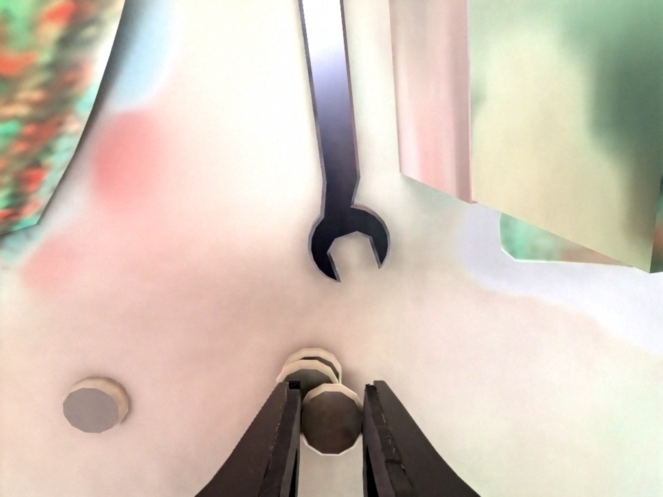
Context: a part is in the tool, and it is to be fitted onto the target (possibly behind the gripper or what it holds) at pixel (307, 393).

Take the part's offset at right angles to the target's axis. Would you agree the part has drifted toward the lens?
No

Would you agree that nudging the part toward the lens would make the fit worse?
No

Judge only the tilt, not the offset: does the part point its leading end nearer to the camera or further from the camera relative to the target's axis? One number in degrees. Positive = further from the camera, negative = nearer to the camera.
+22

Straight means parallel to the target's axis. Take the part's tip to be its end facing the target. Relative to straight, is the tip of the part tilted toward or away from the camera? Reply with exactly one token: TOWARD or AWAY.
AWAY
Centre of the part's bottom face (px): (331, 416)
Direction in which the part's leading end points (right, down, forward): [-0.01, 0.11, 0.99]
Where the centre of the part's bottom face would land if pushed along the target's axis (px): (330, 402)
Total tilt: 23°
